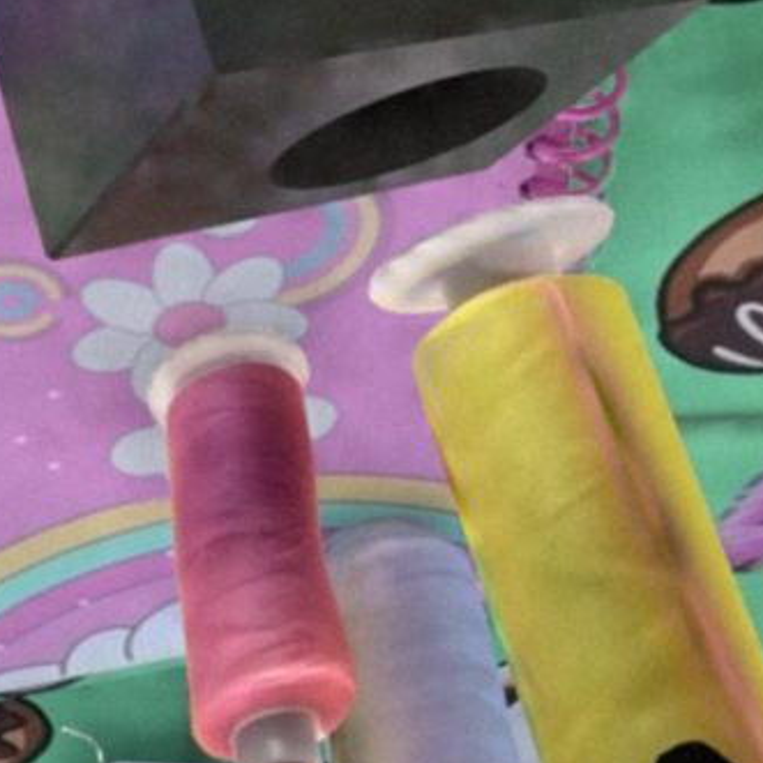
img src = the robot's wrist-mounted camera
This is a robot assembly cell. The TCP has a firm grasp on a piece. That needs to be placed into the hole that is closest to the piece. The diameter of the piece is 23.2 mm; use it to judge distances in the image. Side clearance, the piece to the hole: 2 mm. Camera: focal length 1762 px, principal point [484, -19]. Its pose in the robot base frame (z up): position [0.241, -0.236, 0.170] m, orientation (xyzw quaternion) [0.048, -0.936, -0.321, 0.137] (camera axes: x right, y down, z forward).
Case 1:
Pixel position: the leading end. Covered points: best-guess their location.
[489, 249]

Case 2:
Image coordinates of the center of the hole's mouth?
[409, 130]

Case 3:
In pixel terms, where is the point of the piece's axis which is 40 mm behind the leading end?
[651, 706]

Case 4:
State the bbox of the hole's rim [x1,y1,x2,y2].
[267, 66, 548, 189]

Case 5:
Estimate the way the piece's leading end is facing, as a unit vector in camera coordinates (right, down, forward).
[-0.32, -0.84, 0.43]

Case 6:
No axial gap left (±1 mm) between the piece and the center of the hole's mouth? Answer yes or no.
No

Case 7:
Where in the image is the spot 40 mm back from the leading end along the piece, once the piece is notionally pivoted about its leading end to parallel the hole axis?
[653, 704]

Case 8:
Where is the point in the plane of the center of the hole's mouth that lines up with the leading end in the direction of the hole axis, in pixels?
[442, 119]

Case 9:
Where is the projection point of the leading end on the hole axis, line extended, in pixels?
[455, 260]

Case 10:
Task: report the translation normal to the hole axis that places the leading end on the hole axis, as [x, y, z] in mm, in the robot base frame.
[3.0, 1.1, 0.3]

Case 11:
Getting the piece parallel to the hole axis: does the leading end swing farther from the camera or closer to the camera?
Closer

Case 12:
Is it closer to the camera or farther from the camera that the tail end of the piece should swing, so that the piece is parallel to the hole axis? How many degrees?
Farther, 7°

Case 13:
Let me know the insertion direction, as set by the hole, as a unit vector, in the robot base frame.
[0.23, -0.46, -0.86]

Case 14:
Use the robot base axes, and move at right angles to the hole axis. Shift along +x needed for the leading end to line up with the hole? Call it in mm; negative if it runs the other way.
3.0

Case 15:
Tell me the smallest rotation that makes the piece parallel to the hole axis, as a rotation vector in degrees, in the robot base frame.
[-7, -3, 0]

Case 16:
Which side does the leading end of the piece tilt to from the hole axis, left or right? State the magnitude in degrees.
0°

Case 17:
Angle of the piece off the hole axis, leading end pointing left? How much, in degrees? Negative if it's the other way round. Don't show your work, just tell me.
0
